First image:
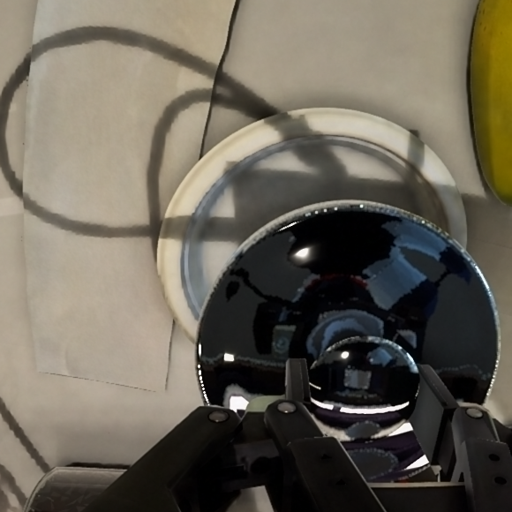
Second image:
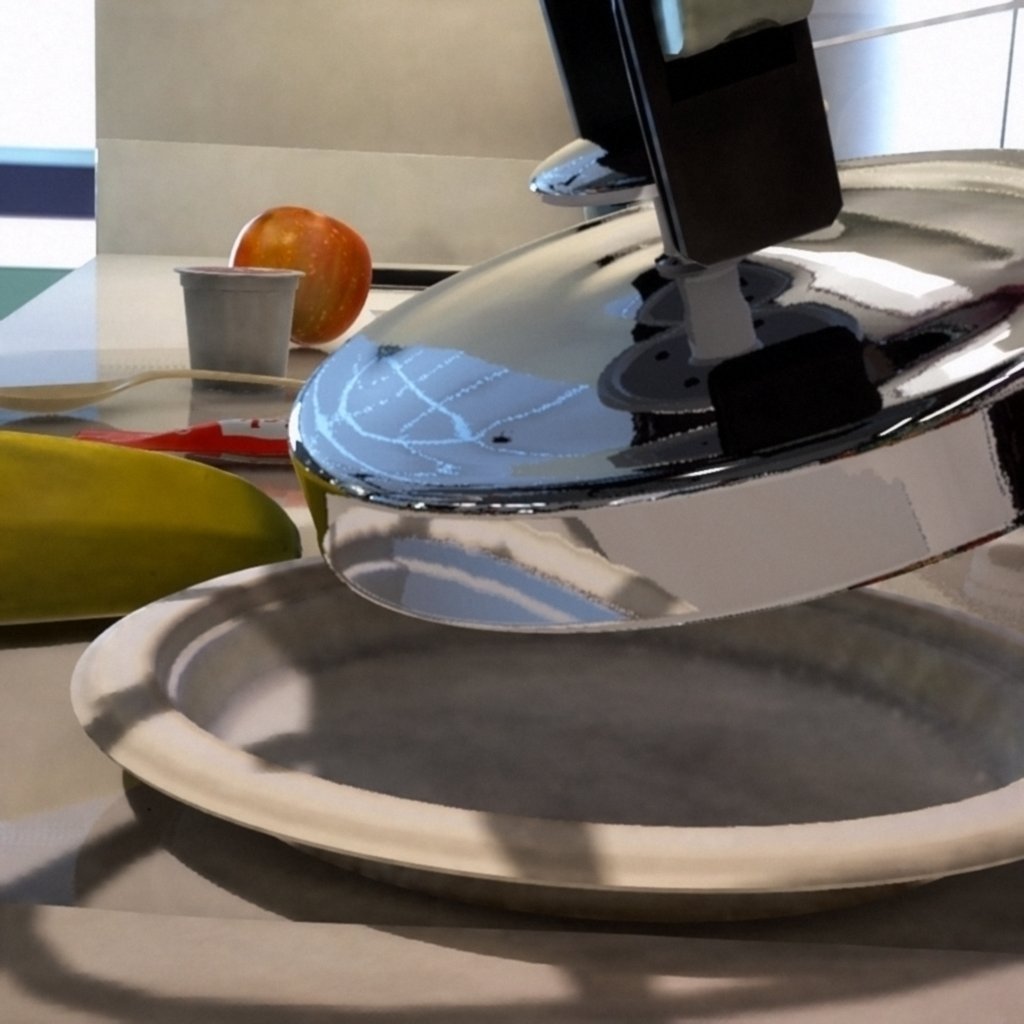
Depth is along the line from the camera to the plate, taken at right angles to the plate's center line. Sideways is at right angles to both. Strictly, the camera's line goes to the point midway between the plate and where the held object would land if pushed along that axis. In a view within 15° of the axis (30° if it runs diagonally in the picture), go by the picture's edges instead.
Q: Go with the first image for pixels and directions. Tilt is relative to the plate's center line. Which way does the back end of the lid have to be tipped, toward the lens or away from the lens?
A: Away from the lens
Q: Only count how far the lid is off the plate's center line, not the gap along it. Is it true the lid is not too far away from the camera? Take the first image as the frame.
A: No
